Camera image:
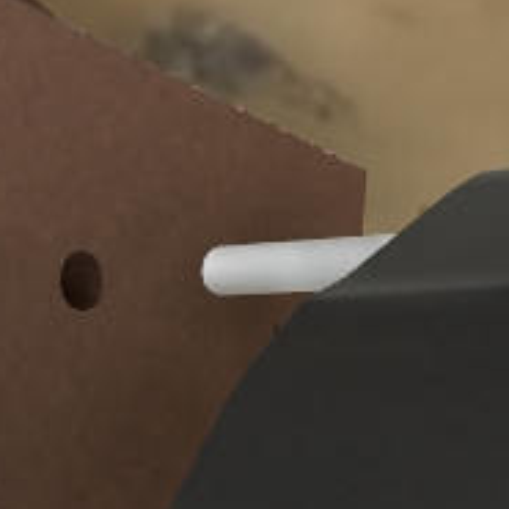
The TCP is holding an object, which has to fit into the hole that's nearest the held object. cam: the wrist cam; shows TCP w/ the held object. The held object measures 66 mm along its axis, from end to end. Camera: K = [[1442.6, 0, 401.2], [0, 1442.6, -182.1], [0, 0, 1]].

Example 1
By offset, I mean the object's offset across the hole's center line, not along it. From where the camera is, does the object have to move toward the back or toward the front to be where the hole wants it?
front
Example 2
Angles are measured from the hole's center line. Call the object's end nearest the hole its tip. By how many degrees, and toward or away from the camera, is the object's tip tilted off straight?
2 degrees, away from the camera.
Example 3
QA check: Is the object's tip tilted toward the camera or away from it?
The tip is tilted 2° away from the camera.
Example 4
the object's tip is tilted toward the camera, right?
no
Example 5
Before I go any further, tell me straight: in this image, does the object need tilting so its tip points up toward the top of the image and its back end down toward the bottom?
No
